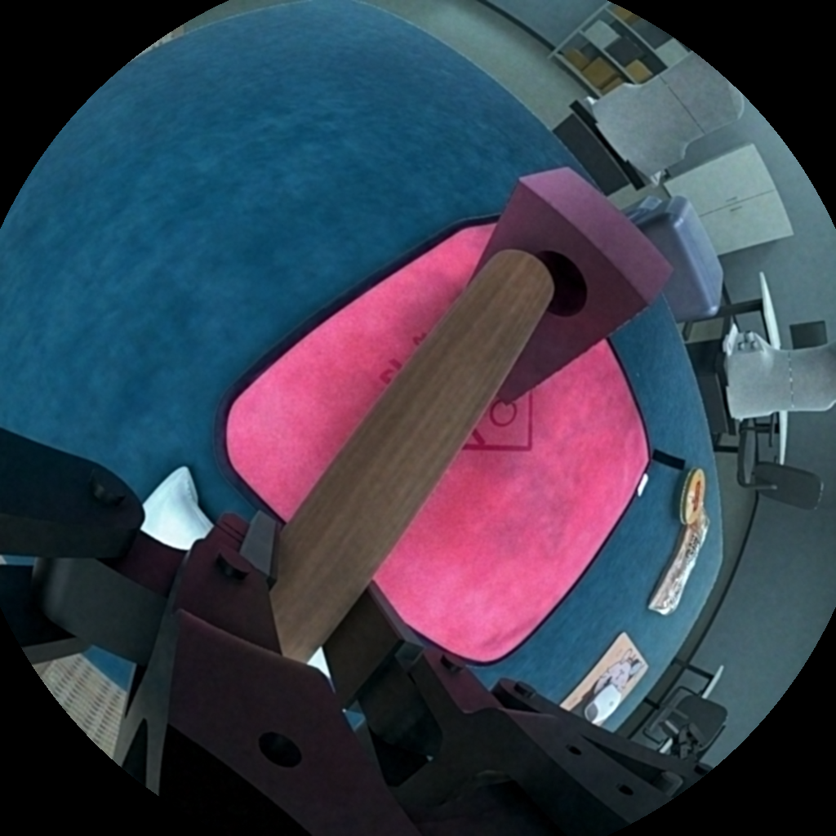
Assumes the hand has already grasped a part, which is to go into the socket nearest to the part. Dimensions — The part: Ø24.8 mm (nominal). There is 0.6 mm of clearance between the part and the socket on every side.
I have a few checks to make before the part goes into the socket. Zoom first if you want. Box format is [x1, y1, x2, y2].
[220, 110, 650, 540]
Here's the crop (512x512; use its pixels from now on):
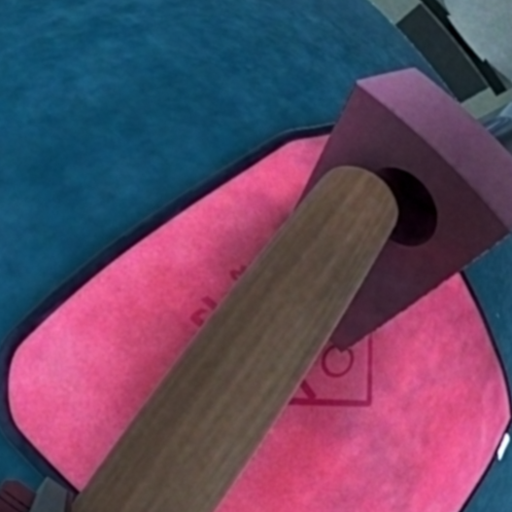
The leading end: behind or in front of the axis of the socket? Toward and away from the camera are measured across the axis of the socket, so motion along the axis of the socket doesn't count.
behind
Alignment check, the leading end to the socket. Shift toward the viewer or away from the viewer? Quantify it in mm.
toward, 4 mm
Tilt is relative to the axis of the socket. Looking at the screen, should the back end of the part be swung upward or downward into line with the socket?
upward
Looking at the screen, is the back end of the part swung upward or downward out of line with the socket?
downward
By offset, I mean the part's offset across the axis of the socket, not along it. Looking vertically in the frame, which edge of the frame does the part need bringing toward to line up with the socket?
The bottom edge
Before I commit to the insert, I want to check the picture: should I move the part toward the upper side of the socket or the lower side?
Move it toward the lower side in the picture.
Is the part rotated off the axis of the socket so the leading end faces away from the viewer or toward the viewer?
away
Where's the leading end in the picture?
(360, 198)
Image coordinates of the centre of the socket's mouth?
(398, 207)
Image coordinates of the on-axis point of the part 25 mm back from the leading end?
(323, 252)
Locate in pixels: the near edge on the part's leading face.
(385, 179)
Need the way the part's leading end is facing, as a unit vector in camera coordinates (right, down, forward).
[0.56, -0.79, 0.26]
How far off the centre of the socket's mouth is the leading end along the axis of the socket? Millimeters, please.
7 mm
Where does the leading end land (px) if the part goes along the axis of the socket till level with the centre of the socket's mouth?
(373, 190)
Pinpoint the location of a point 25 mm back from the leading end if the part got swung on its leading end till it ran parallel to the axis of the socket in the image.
(305, 235)
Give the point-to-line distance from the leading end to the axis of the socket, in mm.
10 mm
